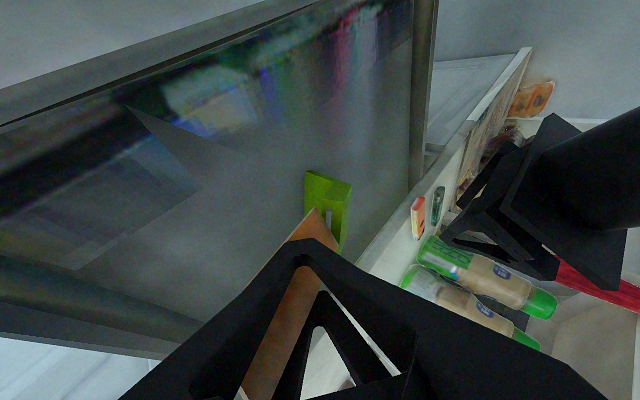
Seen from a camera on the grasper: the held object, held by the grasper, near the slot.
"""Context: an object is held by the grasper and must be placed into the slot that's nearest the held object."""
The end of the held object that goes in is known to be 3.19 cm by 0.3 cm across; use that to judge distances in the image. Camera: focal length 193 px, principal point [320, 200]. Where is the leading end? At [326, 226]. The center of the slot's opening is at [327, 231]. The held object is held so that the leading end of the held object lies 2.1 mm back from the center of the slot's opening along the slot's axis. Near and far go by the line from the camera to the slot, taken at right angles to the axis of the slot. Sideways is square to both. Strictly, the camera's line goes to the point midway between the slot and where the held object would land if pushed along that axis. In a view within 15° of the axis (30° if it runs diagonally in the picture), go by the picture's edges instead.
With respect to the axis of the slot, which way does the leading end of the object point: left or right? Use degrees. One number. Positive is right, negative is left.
2
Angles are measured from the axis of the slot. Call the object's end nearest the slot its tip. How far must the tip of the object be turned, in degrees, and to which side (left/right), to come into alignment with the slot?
2 degrees, left
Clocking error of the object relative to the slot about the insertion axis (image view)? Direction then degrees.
CCW 34 deg
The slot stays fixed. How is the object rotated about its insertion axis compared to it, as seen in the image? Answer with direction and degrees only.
counterclockwise 34 degrees
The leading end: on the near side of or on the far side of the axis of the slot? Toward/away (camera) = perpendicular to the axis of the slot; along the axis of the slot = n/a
Near side
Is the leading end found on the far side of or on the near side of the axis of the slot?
Near side
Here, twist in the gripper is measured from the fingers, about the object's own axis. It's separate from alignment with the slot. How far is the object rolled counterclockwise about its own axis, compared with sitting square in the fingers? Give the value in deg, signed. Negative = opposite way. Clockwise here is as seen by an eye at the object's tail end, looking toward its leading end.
27
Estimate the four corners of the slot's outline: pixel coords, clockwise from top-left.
[326, 210], [331, 211], [329, 250], [324, 249]
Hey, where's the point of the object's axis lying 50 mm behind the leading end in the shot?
[292, 282]
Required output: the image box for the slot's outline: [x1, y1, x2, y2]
[324, 210, 331, 250]
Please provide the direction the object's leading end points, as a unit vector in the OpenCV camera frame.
[0.34, -0.39, 0.85]
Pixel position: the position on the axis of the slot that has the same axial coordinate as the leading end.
[326, 233]
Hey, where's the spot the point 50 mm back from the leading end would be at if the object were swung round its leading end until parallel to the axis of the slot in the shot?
[295, 284]
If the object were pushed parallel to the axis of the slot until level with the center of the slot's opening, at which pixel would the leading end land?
[327, 225]
